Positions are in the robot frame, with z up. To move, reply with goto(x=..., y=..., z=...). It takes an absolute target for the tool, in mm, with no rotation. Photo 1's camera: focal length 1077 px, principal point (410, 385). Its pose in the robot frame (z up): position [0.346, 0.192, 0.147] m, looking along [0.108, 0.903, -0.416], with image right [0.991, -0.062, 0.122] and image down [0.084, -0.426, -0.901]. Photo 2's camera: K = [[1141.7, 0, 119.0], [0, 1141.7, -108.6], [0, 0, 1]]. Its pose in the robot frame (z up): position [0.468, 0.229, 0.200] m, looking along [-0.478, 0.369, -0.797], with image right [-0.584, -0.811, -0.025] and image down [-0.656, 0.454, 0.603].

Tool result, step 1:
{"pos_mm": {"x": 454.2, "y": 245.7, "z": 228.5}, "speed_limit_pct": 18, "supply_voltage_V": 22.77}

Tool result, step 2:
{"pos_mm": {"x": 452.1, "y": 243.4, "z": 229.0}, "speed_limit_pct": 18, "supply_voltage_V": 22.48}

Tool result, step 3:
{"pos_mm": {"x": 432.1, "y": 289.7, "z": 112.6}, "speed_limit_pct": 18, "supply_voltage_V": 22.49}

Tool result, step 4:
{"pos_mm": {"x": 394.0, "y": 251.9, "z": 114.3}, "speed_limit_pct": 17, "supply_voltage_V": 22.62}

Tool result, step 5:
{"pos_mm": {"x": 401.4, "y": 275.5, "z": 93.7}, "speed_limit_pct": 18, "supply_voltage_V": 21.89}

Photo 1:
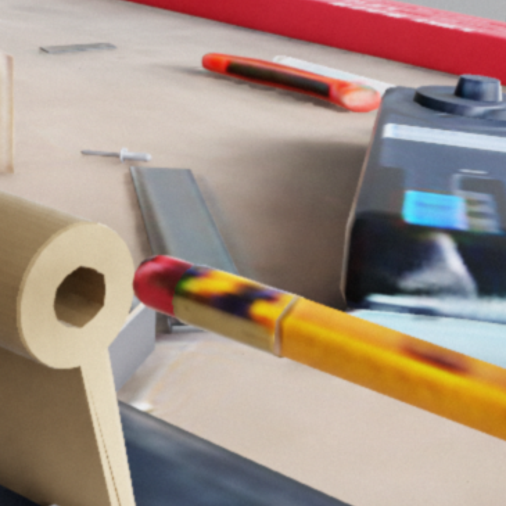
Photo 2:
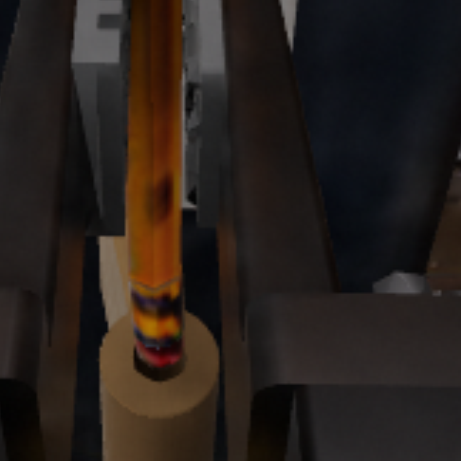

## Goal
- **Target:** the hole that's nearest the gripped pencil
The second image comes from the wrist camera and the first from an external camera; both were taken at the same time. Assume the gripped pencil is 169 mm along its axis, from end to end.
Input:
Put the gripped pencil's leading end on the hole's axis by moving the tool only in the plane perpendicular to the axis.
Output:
goto(x=401.4, y=275.5, z=87.4)

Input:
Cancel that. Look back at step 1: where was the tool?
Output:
{"x": 454.2, "y": 245.7, "z": 228.5}
